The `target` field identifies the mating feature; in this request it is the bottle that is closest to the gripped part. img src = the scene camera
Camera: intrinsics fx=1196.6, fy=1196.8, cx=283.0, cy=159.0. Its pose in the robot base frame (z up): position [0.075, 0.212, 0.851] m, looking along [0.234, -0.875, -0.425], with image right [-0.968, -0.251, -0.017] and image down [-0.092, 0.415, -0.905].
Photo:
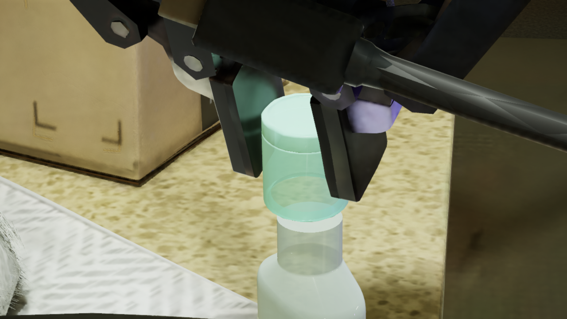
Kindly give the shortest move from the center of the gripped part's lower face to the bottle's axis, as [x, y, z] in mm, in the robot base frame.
[-0.5, -1.8, 0.0]
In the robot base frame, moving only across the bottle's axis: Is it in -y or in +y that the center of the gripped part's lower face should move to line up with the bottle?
-y
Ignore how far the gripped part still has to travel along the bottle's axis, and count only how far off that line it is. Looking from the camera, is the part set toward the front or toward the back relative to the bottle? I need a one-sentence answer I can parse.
It is set toward the front.
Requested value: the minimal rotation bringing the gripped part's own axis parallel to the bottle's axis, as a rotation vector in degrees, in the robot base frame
[7, 2, 0]
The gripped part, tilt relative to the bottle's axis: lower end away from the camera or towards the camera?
away
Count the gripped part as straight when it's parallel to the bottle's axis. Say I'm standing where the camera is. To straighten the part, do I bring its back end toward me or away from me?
Away
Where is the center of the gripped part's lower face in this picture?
[306, 198]
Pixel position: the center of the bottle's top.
[309, 216]
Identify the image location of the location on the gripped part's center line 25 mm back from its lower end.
[305, 115]
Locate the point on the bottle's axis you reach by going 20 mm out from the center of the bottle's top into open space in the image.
[309, 148]
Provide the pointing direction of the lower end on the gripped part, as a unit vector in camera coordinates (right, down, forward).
[0.02, 0.85, 0.53]
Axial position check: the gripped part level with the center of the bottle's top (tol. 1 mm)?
no
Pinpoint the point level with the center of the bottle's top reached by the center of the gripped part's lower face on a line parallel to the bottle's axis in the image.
[306, 219]
